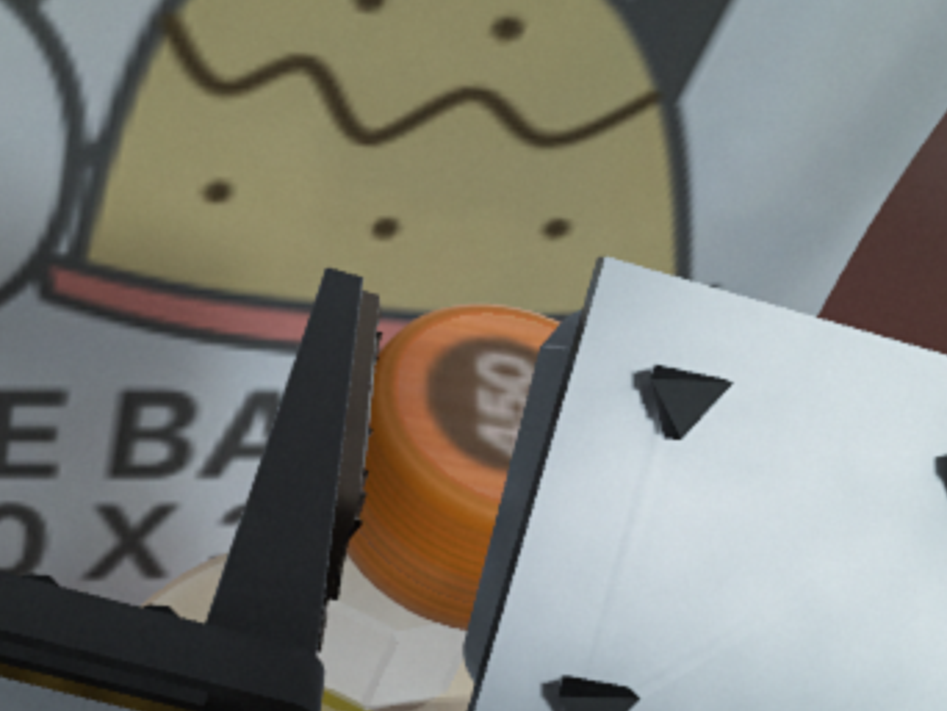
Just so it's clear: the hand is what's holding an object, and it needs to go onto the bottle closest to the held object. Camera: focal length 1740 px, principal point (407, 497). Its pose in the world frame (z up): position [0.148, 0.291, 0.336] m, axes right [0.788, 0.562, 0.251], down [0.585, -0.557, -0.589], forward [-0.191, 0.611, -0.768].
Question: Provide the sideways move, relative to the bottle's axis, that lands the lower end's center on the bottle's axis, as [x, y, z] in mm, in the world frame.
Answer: [-4.5, -4.1, 0.0]
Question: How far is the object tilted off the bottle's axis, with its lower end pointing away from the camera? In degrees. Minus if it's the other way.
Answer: 0
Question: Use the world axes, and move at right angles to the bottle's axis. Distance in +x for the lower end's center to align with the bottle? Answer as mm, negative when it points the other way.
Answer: -4.5
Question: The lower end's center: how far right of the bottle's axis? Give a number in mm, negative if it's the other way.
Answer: 5.4
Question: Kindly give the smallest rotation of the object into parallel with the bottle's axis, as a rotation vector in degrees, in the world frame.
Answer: [0, 0, 0]
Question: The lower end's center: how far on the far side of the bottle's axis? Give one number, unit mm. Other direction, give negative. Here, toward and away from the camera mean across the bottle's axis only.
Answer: 2.7
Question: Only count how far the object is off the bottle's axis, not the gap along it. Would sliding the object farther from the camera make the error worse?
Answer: Yes
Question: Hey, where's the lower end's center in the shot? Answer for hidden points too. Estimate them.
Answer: (466, 513)
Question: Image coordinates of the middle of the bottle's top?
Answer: (400, 542)
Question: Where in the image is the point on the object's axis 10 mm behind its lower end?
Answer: (492, 458)
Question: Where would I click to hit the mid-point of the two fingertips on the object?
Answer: (491, 431)
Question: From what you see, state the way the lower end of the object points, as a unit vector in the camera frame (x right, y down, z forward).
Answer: [-0.25, 0.59, 0.77]
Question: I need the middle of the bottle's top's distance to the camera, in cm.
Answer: 19.6 cm
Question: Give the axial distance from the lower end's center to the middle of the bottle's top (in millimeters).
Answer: 6.2
